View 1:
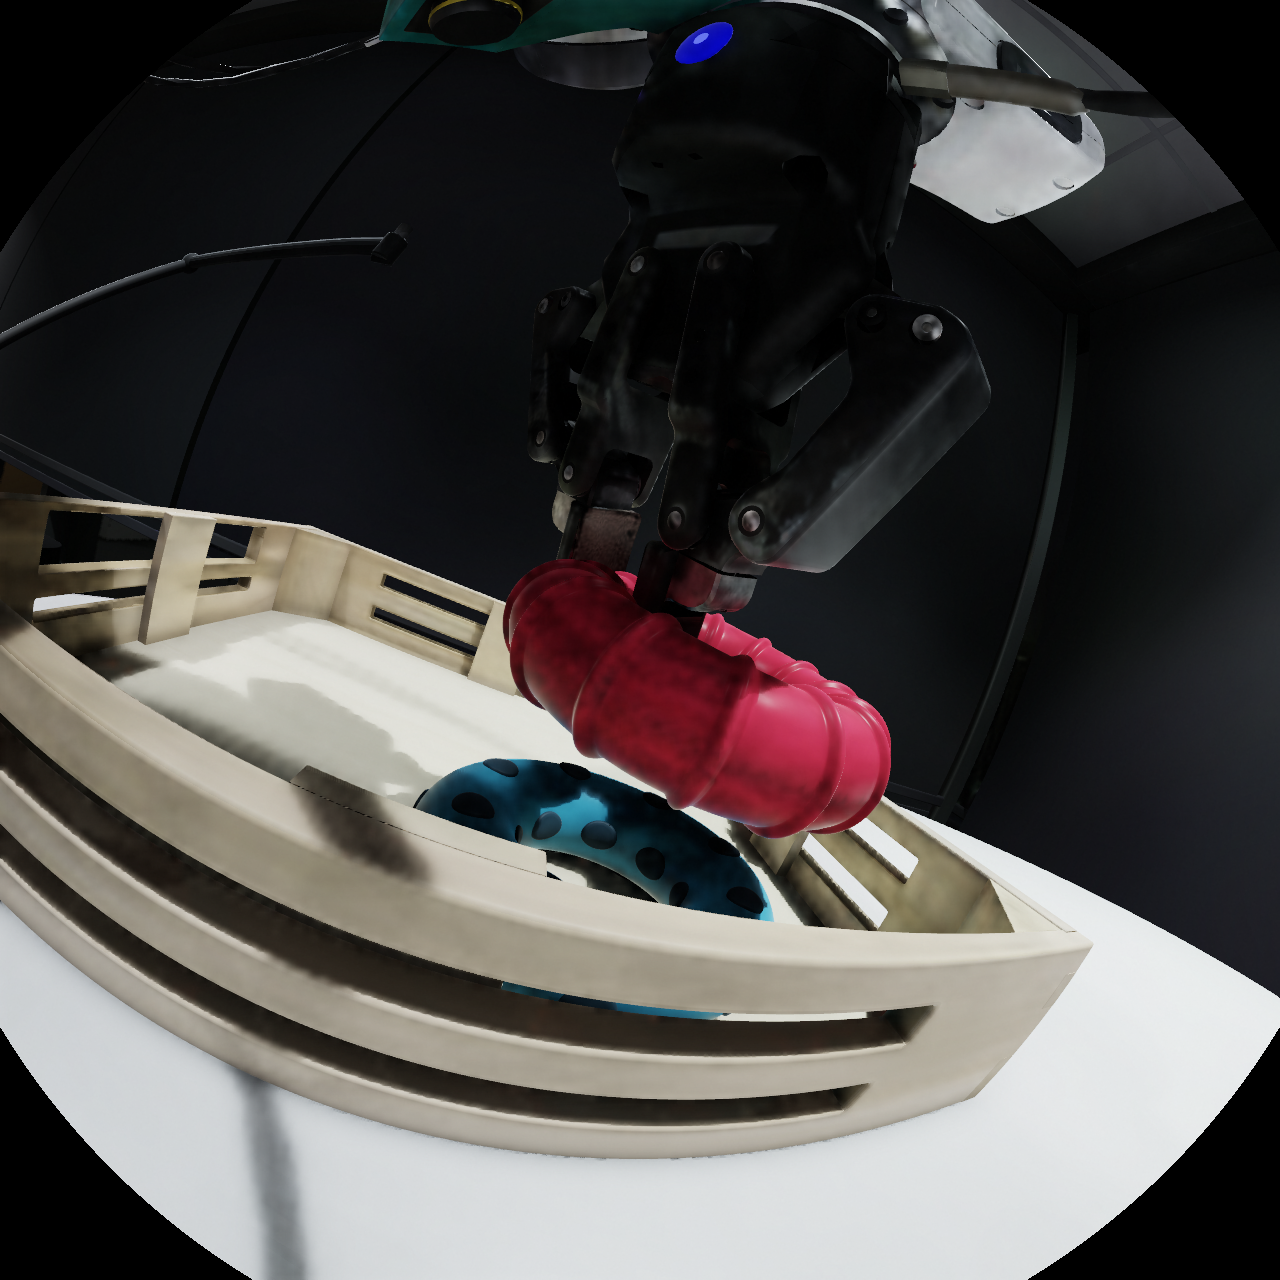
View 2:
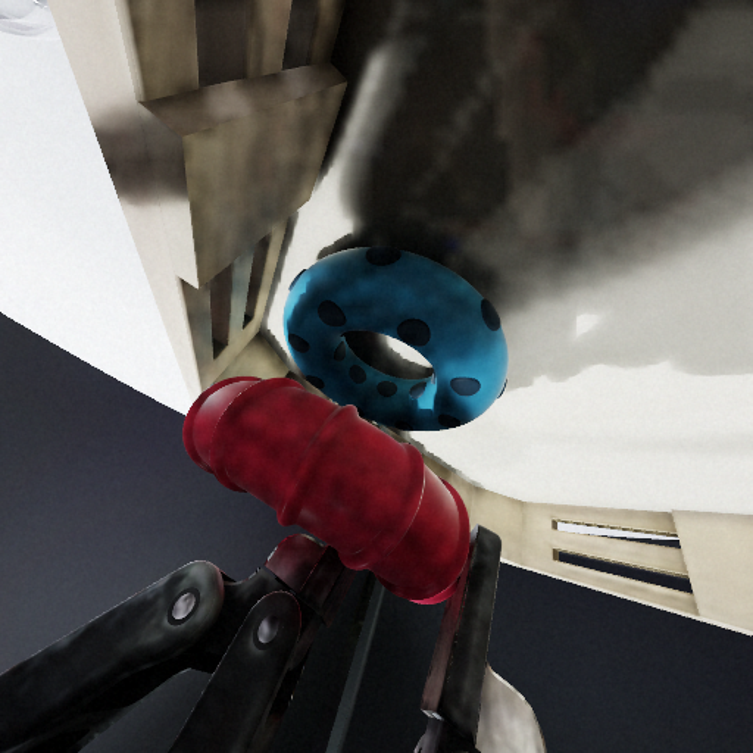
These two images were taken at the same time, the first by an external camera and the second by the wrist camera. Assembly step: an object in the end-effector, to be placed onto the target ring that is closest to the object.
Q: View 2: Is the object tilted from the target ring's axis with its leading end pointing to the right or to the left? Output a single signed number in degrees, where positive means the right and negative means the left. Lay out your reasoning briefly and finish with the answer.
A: Leading end at (348, 449)
20 mm back along its center line: (317, 501)
If it were straight, that would be at (323, 504)
The difference has a component of 7.3 px to the left
At about 3.0 px/mm, that's 7.3 / 3.0 = 2.4 mm
Its tail end leans asin(2.4 / 20) = 7° that way, so its leading end points to the right
So: +7
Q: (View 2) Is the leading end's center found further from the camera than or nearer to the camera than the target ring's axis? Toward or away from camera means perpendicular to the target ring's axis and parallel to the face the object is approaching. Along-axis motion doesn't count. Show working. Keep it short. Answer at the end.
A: View 2: leading end at (348, 449), target ring at (375, 386)
View 1: leading end at (675, 736), target ring at (616, 829)
Let g be the gap along the axis, d the offset away from view 2's camera, and s the offset to the right in view 2
s ≈ 0.4 mm
In view 2 it looks 25.9 mm out along the axis: 0.86 g + 0.5 d = 25.9
In view 1 it looks 3.9 mm across the axis (right is positive): 0.78 d - 0.63 s = 3.9
Solving: g = 27.0 mm, d = 5.3 mm
So: further
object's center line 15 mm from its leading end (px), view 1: (704, 681)
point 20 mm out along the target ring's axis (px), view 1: (648, 758)
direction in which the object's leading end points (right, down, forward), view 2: [0.46, -0.71, 0.53]
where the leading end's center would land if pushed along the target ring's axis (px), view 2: (373, 392)
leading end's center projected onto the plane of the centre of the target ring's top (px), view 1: (633, 830)
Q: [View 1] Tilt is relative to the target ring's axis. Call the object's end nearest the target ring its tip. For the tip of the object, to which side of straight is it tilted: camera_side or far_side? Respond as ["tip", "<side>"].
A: ["tip", "far_side"]
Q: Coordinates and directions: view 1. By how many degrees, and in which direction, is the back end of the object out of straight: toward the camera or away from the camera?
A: 5°, toward the camera
